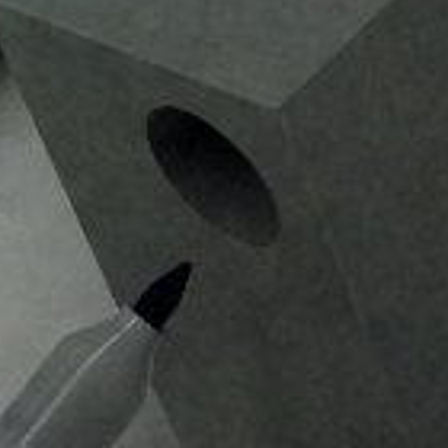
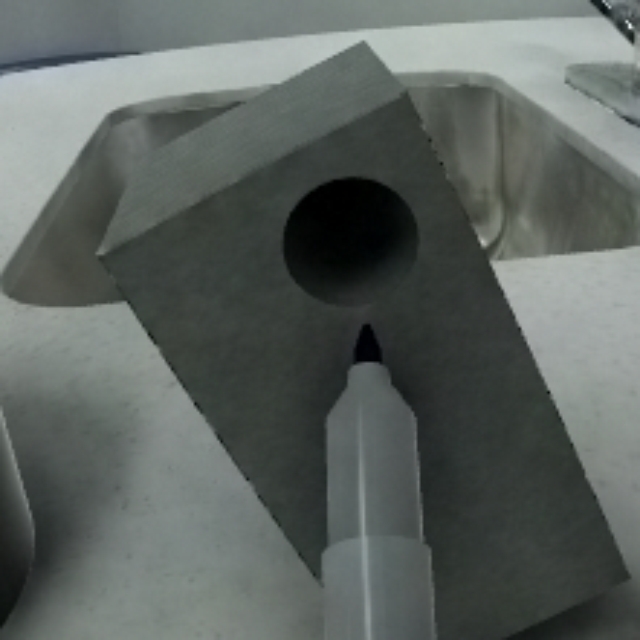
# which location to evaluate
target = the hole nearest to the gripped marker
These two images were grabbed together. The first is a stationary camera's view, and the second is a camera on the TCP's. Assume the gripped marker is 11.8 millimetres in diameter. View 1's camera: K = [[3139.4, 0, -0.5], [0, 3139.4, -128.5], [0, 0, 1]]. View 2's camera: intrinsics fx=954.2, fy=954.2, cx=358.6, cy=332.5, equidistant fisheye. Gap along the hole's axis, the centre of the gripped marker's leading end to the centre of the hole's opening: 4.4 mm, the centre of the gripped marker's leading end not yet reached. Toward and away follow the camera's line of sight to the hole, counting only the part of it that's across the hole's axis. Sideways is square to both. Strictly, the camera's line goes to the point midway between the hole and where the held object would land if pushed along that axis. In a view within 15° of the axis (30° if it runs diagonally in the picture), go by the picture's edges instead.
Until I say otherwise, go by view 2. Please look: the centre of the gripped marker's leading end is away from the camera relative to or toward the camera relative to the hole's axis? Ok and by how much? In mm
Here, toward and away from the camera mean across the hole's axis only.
9.0 mm away
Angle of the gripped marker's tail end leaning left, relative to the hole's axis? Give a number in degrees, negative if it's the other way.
11
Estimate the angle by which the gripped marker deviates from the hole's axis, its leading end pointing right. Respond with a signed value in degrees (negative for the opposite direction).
11
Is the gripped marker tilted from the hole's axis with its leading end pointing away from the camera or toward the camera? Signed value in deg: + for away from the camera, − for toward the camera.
-31
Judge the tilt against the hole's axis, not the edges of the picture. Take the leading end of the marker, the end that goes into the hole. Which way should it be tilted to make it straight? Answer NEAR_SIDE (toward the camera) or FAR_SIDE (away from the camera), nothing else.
FAR_SIDE
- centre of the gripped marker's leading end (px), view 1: (190, 262)
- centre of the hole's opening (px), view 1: (212, 176)
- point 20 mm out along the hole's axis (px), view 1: (70, 311)
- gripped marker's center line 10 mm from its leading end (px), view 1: (127, 342)
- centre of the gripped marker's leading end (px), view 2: (366, 323)
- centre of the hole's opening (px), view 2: (351, 243)
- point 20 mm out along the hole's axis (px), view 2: (369, 307)
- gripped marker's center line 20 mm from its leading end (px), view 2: (372, 471)
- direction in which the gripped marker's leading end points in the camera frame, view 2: [-0.03, -0.84, 0.54]
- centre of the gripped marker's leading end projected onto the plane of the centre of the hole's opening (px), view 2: (362, 309)
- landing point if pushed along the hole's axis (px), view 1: (220, 233)
